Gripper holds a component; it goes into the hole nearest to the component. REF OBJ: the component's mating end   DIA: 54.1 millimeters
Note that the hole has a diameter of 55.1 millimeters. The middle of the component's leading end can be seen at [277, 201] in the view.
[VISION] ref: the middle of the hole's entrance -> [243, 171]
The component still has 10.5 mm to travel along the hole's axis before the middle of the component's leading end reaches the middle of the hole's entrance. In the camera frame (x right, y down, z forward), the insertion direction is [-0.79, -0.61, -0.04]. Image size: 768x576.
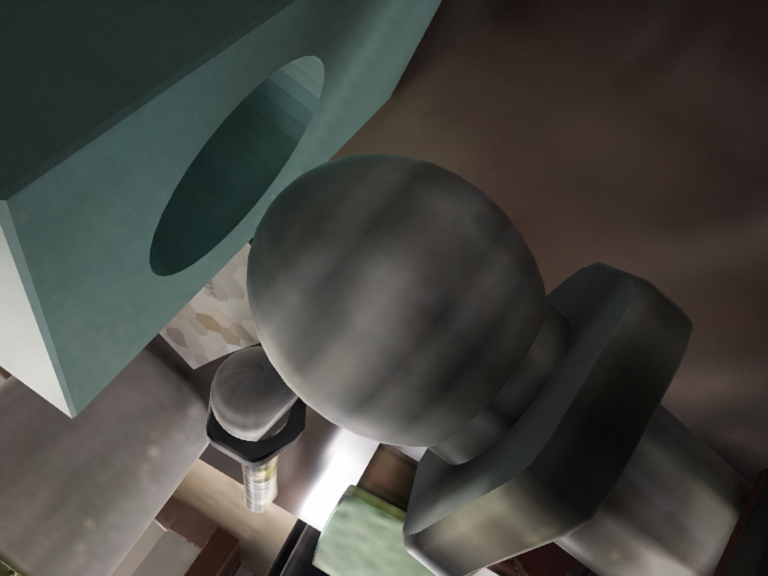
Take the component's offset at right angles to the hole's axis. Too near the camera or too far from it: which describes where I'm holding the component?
Too near the camera.
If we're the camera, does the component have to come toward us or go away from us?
away from us
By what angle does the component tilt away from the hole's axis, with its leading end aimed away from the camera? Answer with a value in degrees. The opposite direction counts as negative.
1
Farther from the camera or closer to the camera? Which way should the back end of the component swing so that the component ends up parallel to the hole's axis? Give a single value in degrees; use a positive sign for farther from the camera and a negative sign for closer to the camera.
1
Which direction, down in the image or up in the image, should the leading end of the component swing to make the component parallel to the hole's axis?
Down
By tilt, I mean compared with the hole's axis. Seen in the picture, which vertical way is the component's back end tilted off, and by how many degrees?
Down, 2°
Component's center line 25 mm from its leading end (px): [374, 280]
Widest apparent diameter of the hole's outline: 270 px
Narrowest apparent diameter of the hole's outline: 77 px
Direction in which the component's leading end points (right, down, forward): [-0.77, -0.64, -0.03]
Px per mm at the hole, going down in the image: 4.8
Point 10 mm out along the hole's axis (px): [281, 201]
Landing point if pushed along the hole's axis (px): [235, 169]
